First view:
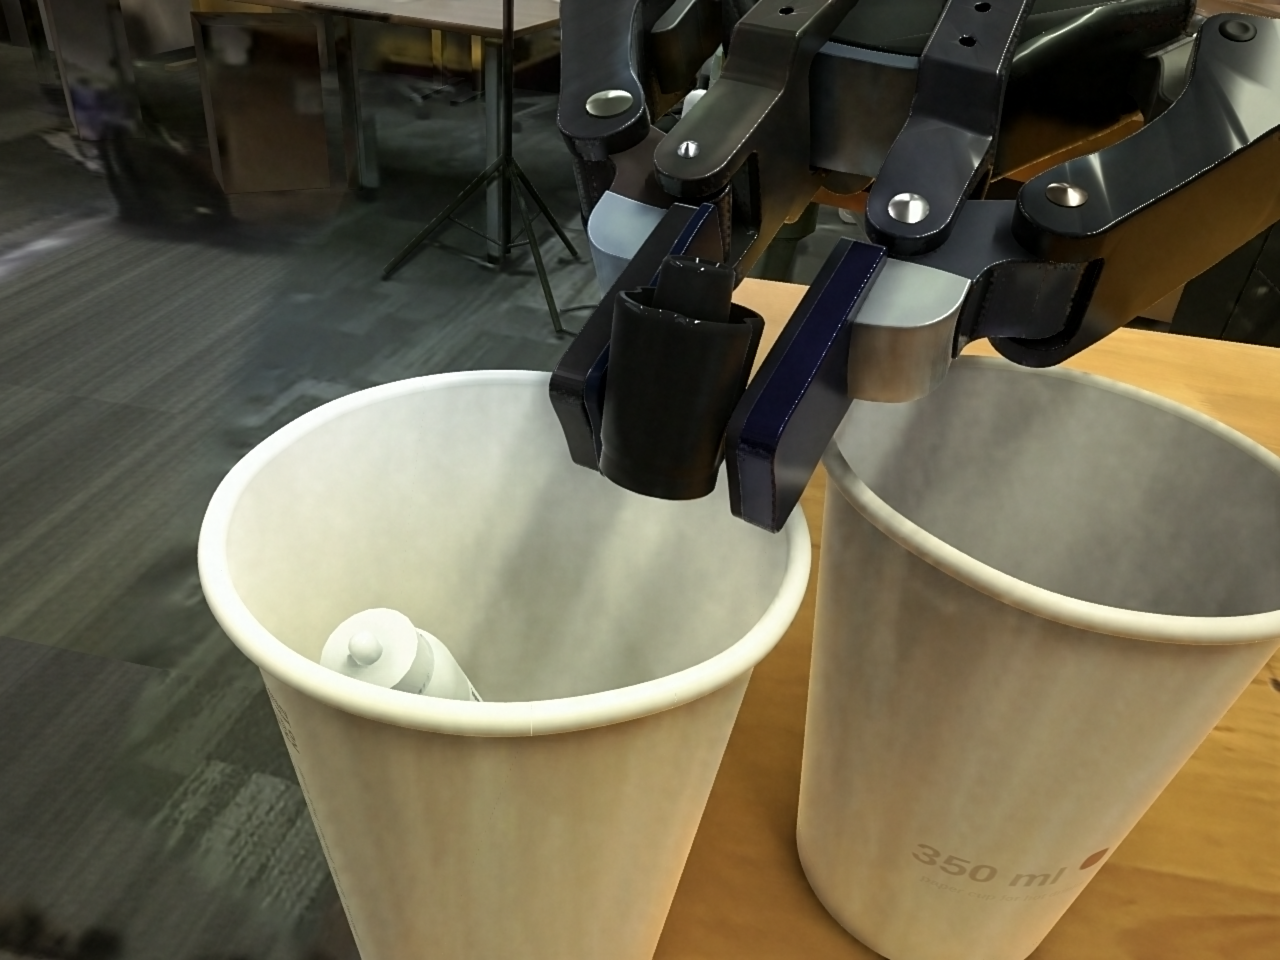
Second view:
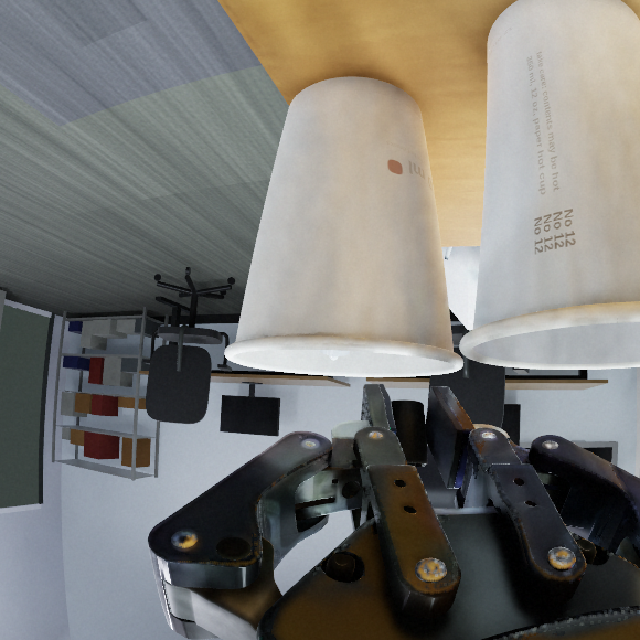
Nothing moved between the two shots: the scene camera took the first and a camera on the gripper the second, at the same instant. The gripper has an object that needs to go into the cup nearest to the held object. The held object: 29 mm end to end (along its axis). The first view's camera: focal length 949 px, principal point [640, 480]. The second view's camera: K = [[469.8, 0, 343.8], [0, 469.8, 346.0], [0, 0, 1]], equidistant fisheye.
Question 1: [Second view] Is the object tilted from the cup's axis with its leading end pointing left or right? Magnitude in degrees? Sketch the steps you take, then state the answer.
Leading end at [403, 404]
10 mm back along its center line: [403, 430]
If it were straight, that would be at [402, 430]
The difference has a component of 0.7 px right
At about 2.63 px/mm, that's 0.7 / 2.63 = 0.3 mm
Its rear end leans asin(0.3 / 10) = 2° that way, so its leading end points left
So: left, 2°

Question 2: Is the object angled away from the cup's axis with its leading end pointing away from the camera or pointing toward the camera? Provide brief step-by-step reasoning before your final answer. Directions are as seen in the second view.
If it were straight, the object would be seen about 88° from end-on
It's seen about 77° from end-on
Its rear end leans 88 - 77 = 11° toward the camera, so its leading end points away from the camera
So: away

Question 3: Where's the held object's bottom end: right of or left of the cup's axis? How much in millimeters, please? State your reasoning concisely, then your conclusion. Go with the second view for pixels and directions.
Leading end at [403, 404], cup at [344, 366]
Gap along the axis ≈ 13.3 mm
Pushed straight in, it lands at [404, 369]
Its miss has a component of 60.1 px right
Scale that way ≈ 2.63 px/mm
Offset = 60.1 / 2.63 = 22.9 mm
So: right, 22.9 mm

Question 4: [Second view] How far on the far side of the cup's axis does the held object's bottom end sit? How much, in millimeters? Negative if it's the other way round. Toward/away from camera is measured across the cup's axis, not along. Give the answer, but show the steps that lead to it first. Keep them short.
The second view: leading end at [403, 404], cup at [344, 366]
The first view: leading end at [656, 477], cup at [519, 498]
Let g be the gap along the axis, d the offset away from the second view's camera, and s the offset to the right in the second view
s ≈ 22.8 mm
In the second view it looks 13.6 mm out along the axis: 0.99 g + 0.11 d - 0.01 s = 13.6
In the first view it looks 3.0 mm out along the axis: 0.83 g - 0.49 d - 0.26 s = 3.0
Solving: g = 13.5 mm, d = 4.6 mm
So: 4.6
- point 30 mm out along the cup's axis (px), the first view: [522, 311]
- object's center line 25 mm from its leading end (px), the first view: [694, 291]
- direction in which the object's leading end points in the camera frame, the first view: [-0.18, 0.91, 0.36]
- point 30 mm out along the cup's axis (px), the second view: [340, 446]
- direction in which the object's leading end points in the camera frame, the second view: [0.03, -0.94, 0.35]
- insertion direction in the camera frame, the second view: [0.04, -0.99, 0.15]
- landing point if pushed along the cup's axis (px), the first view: [648, 557]

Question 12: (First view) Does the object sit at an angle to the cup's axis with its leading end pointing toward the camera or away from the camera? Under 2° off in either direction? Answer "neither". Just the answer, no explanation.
toward
